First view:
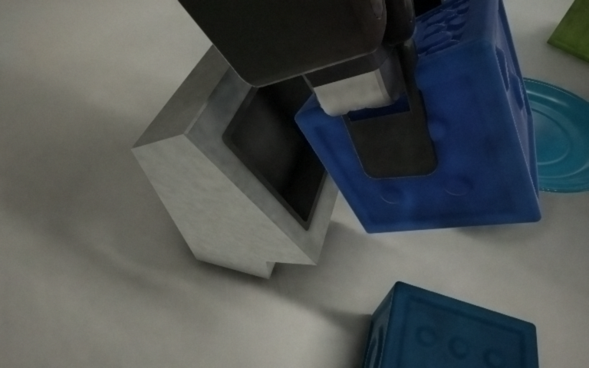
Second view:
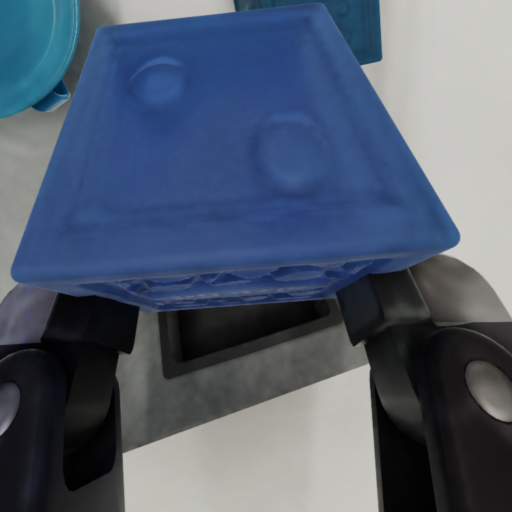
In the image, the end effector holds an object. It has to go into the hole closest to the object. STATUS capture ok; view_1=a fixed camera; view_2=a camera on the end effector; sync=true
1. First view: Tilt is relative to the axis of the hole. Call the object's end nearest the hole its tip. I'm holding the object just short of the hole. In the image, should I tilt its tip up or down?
Up

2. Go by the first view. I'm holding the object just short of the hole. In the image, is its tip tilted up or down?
Down

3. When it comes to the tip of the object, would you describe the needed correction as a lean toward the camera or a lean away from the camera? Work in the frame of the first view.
Toward

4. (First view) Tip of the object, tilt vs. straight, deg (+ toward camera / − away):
-4°

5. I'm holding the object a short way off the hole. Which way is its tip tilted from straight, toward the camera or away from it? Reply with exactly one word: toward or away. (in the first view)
away

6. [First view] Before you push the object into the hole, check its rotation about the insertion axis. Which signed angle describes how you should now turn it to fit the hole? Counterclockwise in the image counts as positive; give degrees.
+11°

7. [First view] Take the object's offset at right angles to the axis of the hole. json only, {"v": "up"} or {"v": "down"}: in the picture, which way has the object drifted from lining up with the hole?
{"v": "down"}
